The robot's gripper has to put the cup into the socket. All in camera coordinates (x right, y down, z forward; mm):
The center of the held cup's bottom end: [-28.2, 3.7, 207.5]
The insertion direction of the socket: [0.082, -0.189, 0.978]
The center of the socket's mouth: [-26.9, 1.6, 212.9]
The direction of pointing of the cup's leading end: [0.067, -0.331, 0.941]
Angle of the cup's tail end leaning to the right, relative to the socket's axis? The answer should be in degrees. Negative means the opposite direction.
1
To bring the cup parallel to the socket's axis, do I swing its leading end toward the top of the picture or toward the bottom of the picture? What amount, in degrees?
down, 8°
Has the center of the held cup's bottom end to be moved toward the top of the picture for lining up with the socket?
yes
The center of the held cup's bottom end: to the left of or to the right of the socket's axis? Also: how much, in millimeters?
left, 1 mm
